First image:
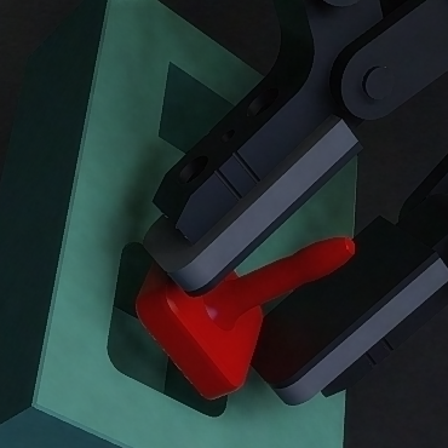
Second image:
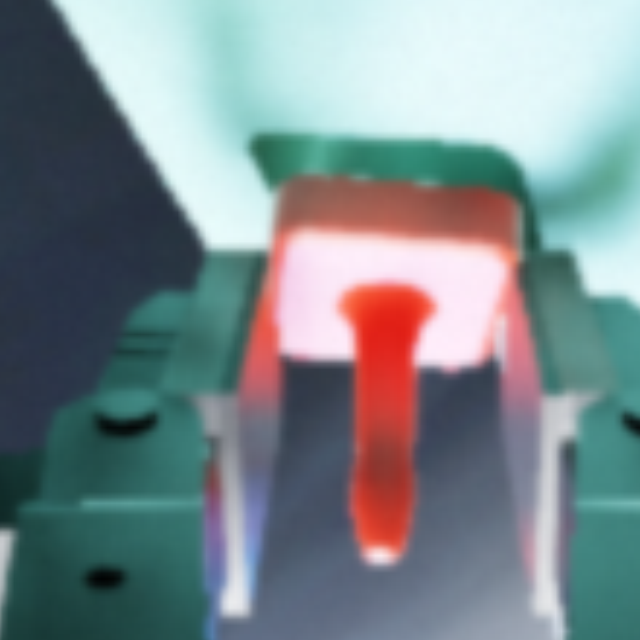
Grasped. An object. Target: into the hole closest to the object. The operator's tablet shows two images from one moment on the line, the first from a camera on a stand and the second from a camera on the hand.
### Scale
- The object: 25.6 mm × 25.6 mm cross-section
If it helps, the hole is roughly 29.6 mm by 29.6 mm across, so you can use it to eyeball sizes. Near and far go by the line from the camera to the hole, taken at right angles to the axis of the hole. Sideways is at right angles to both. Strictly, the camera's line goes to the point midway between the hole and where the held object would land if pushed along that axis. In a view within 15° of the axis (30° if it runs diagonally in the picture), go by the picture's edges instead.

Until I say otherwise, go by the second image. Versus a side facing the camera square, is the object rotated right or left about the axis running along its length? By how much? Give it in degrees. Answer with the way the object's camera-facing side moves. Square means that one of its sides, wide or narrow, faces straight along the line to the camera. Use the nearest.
6 deg right
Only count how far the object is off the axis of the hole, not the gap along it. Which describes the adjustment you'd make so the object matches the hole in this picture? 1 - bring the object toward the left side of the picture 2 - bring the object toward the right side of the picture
2
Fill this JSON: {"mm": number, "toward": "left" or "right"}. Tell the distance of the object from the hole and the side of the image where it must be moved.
{"mm": 0.7, "toward": "right"}
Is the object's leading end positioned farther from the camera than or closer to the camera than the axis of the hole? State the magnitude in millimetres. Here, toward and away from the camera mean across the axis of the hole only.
0.3 mm farther
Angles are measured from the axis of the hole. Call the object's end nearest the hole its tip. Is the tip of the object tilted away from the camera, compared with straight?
Yes
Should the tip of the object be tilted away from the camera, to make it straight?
No
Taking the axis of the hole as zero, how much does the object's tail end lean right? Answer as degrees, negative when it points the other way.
+9
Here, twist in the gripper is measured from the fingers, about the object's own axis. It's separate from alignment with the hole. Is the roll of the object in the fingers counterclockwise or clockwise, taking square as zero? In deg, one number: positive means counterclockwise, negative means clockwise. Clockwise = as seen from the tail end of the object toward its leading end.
-7
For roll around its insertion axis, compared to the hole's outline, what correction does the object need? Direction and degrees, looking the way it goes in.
Counterclockwise 19°
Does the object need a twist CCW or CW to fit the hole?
It needs a 19° twist CCW.
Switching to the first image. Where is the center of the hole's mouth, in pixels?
[174, 329]
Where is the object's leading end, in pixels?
[186, 319]
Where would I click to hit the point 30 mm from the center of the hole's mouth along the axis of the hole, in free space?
[283, 266]
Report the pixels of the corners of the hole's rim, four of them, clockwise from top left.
[124, 233], [237, 298], [224, 424], [103, 364]
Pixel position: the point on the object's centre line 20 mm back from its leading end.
[272, 280]
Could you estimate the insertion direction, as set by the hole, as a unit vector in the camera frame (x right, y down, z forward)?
[-0.59, 0.27, 0.76]
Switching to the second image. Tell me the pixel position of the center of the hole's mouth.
[402, 210]
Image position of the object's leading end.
[387, 245]
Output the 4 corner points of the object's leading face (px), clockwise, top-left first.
[276, 163], [527, 185], [484, 315], [262, 298]
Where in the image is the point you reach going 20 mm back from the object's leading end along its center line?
[384, 409]
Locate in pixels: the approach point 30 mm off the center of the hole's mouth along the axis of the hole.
[347, 467]
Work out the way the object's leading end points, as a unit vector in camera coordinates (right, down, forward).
[0.00, -0.75, 0.66]
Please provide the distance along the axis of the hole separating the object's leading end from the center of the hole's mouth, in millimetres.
4.4
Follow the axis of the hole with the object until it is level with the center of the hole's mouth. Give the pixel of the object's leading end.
[395, 210]
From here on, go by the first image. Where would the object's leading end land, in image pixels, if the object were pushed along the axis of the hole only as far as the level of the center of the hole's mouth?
[171, 328]
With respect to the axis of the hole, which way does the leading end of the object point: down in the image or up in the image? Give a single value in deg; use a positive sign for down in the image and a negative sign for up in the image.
-5
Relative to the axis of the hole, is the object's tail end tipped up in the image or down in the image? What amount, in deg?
5 deg down
